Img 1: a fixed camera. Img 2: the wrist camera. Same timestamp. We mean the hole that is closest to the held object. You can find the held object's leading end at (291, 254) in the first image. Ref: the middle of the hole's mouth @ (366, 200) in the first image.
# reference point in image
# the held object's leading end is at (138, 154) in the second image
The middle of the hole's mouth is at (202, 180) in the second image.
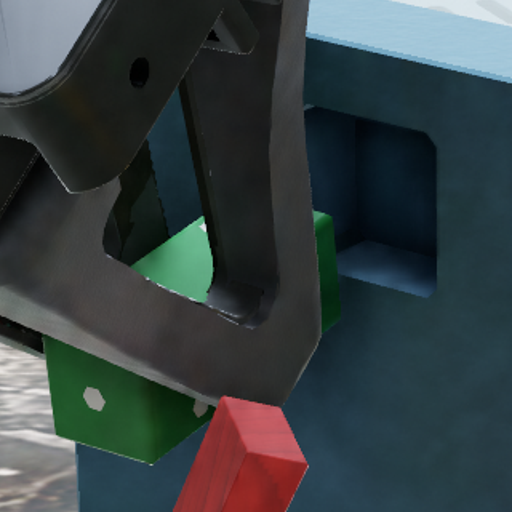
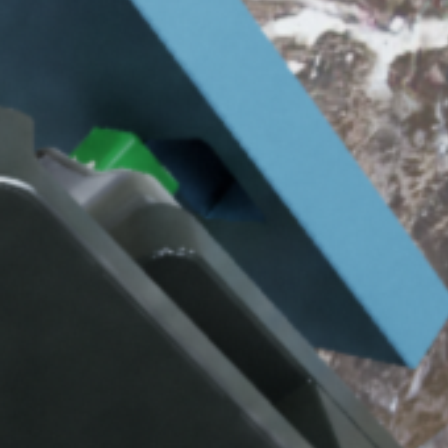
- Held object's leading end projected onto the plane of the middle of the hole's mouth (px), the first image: (306, 247)

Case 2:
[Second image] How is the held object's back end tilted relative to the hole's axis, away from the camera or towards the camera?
Away

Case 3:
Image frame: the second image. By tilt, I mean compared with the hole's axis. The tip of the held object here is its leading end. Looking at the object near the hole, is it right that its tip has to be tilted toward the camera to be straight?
No
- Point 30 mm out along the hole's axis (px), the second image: (92, 313)
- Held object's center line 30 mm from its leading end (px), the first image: (128, 373)
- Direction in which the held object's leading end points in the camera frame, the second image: [0.63, -0.71, 0.30]
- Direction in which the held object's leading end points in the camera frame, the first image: [0.55, -0.42, 0.73]
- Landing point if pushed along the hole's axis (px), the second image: (148, 143)
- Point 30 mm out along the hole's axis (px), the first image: (190, 280)

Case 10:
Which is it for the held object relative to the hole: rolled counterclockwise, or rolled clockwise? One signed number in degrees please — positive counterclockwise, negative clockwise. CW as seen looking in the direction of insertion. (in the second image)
-1
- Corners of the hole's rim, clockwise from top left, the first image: (297, 101), (436, 134), (437, 300), (300, 263)
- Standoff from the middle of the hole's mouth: 2.7 mm
